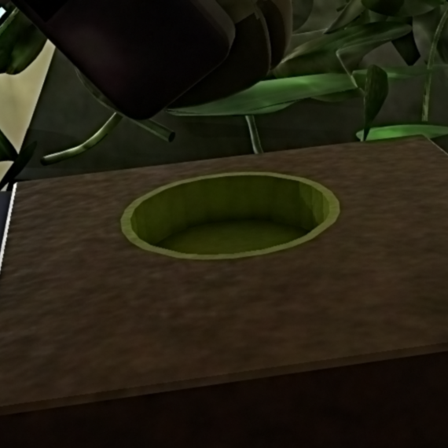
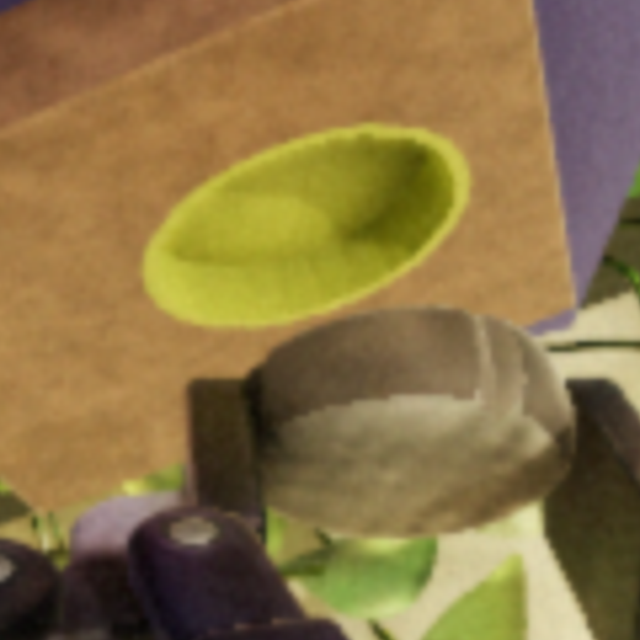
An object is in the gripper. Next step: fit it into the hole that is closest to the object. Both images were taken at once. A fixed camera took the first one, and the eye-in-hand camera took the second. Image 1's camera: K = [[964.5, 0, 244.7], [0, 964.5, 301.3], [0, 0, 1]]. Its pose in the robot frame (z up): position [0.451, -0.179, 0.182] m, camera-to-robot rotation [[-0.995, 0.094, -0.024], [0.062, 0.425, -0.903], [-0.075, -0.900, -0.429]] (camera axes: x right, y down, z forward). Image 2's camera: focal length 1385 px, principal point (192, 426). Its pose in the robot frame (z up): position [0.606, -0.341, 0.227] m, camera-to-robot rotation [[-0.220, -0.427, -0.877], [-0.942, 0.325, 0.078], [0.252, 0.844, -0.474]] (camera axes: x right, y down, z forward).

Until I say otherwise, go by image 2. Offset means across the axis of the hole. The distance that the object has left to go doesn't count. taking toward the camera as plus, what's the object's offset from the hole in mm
+3.2 mm

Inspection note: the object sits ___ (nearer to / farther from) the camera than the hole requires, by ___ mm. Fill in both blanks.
Nearer to, 3.2 mm

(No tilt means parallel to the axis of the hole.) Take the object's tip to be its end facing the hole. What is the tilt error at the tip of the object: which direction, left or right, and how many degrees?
Right, 12°

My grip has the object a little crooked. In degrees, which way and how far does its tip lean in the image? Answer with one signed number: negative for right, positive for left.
-12°

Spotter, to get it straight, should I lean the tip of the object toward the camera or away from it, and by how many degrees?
Toward the camera, 8°

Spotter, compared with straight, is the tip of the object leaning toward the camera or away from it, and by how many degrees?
Away from the camera, 8°

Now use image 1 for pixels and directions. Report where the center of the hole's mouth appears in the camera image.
(229, 210)

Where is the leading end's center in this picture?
(197, 65)

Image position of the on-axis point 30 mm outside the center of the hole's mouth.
(215, 48)

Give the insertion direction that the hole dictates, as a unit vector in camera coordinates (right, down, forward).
[0.07, 0.90, 0.43]

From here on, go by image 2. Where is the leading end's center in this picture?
(392, 377)

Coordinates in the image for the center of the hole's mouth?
(307, 235)

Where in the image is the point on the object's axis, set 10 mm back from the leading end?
(399, 445)

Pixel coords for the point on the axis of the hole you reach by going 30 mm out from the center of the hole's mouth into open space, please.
(376, 421)

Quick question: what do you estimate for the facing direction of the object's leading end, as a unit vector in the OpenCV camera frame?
[-0.01, -0.84, 0.54]

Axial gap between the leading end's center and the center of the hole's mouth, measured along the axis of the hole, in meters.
0.0266 m

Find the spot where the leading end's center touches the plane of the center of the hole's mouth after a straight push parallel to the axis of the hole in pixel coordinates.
(328, 212)

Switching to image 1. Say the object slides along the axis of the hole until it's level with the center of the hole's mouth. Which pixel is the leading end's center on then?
(210, 206)

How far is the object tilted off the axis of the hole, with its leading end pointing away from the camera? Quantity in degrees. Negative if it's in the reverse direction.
13
